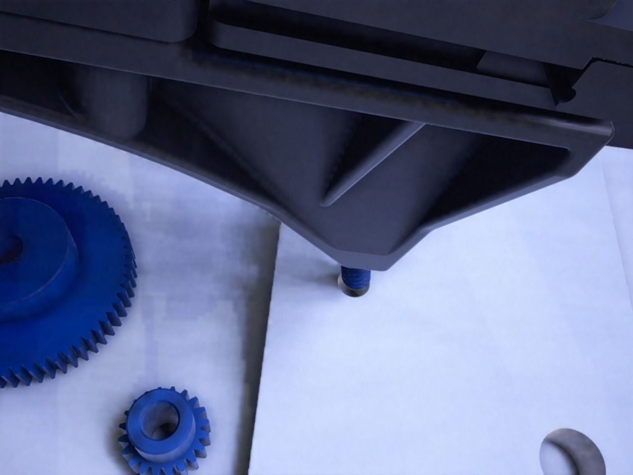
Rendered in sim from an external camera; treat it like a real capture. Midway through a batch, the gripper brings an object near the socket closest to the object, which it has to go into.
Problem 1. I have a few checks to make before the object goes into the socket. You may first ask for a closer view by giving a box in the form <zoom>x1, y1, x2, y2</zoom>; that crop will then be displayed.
<zoom>300, 250, 400, 350</zoom>
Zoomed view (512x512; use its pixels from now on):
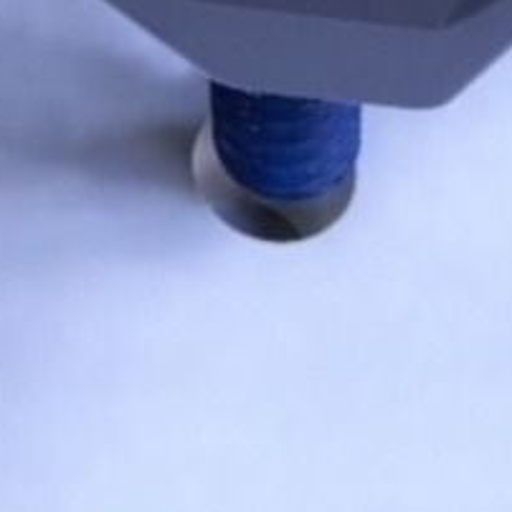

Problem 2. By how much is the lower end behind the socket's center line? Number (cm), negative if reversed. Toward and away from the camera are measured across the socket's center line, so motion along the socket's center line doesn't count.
0.02

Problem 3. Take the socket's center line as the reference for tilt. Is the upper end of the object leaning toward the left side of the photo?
Yes

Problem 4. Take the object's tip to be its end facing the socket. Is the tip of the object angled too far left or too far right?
Too far right

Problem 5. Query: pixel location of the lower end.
(286, 139)

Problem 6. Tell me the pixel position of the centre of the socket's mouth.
(274, 166)

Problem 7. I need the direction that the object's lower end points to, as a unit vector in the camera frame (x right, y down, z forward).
[0.07, 0.51, 0.86]

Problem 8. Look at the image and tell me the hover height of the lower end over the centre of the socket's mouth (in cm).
0.30 cm

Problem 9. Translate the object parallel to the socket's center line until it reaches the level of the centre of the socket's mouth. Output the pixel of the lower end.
(278, 163)

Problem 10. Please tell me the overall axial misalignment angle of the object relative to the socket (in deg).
10°
